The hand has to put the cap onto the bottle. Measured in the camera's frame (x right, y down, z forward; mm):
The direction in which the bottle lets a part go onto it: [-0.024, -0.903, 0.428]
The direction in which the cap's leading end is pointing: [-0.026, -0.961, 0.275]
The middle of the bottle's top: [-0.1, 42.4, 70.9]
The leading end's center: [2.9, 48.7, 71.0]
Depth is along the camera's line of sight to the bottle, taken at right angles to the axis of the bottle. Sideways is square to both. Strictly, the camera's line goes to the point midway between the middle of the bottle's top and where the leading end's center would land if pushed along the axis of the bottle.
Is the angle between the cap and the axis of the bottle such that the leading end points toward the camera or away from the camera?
Toward
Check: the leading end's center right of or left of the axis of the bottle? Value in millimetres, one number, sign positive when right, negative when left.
2.9
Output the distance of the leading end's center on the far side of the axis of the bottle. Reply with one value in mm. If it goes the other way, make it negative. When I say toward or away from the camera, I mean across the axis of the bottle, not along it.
2.8
